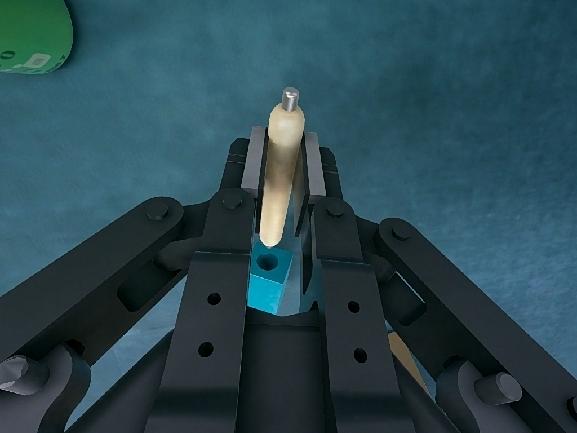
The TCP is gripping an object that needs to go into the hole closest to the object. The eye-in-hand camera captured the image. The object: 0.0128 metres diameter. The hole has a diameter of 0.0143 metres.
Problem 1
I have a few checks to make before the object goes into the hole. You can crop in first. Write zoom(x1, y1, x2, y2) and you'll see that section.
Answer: zoom(190, 180, 320, 310)
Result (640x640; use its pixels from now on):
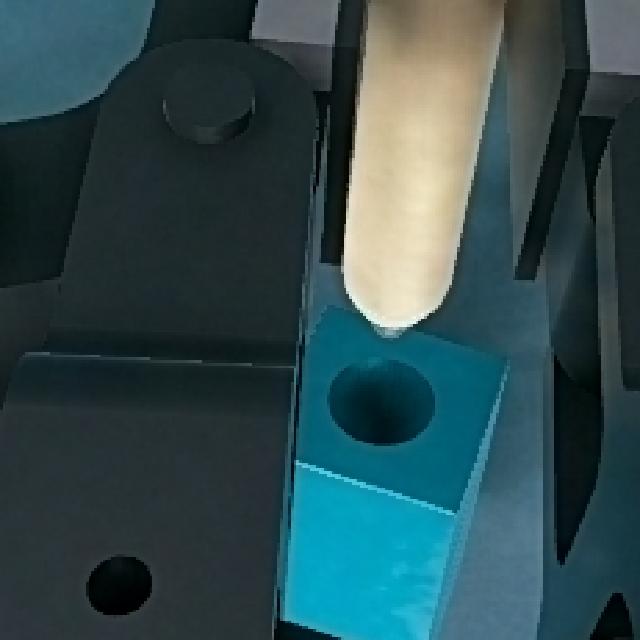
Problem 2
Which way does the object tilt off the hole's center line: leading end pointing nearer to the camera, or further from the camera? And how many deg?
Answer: Further, 9°
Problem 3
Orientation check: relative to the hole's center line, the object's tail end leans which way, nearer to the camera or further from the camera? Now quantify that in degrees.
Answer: Nearer, 9°
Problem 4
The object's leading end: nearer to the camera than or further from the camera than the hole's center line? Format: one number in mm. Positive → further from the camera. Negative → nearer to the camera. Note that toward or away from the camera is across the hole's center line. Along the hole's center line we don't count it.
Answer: -2
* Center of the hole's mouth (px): [381, 400]
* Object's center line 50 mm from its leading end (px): [428, 55]
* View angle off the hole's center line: 37°
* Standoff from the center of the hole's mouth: 18 mm
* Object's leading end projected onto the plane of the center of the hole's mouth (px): [377, 413]
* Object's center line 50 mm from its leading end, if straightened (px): [435, 1]
